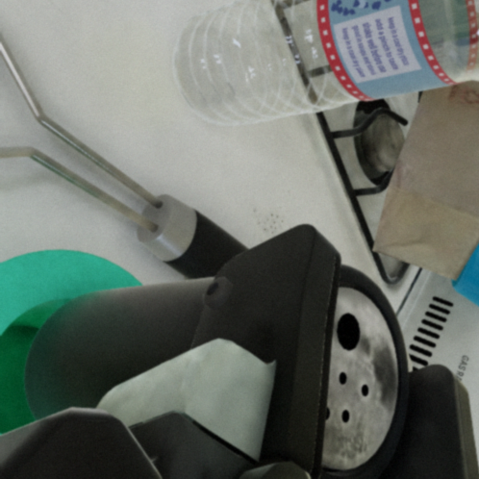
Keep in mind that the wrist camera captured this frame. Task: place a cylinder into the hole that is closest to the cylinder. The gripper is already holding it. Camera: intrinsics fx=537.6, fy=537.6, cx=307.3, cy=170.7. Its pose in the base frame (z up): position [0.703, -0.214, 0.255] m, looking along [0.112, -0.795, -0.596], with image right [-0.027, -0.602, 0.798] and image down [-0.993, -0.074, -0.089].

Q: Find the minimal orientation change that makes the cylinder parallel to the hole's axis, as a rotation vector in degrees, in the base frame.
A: [2, 10, -1]
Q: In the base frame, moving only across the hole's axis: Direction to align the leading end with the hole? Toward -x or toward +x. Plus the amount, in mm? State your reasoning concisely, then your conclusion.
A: Move toward the bottom of the picture ≈ -0.6 mm, along [-0.95, -0.11, 0.30]
Move away from the viewer ≈ -6.4 mm, along [0.12, -0.99, 0.03]
x: -0.6 × -0.95 + -6.4 × 0.12 = -0.2 mm
Answer: 0.2 mm -x
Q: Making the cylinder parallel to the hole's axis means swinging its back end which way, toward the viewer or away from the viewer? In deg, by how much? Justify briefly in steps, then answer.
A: Leading end at [98, 364]
50 mm back along its center line: [202, 368]
If it were straight, that would be at [203, 326]
The difference has a component of 11.2 px toward the viewer
At about 3.68 px/mm, that's 11.2 / 3.68 = 3.0 mm
Its back end leans asin(3.0 / 50) = 3° that way, so its leading end points away from the viewer
Answer: 3° away
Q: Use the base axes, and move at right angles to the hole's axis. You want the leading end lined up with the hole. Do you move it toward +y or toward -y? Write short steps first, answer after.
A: Move toward the bottom of the picture ≈ -0.6 mm, along [-0.95, -0.11, 0.30]
Move away from the viewer ≈ -6.4 mm, along [0.12, -0.99, 0.03]
y: -0.6 × -0.11 + -6.4 × -0.99 = 6.4 mm
Answer: +y
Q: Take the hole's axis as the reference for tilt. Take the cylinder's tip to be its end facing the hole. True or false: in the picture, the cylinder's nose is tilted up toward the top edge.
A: True
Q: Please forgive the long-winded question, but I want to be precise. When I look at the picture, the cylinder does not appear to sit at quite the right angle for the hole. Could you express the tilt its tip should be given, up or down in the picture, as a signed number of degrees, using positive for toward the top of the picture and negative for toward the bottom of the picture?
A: -10°
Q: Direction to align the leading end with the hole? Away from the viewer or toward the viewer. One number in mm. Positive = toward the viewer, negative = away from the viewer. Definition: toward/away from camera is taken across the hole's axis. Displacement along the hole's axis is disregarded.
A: +6.4
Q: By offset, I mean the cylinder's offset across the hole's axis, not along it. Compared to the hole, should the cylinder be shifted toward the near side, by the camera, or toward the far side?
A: Toward the near side, 6.4 mm.
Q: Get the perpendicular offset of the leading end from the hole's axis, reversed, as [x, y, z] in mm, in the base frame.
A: [-0.3, 6.4, -0.4]
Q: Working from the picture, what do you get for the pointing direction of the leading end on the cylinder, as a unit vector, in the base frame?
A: [-0.13, -0.11, -0.99]
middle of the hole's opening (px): [68, 373]
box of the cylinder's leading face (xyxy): [21, 291, 161, 444]
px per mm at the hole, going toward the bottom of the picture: 3.7
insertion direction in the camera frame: [-0.71, 0.38, 0.59]
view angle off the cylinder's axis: 26°
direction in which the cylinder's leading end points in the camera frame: [-0.72, 0.22, 0.66]
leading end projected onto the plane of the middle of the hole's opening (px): [89, 367]
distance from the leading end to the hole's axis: 6.4 mm
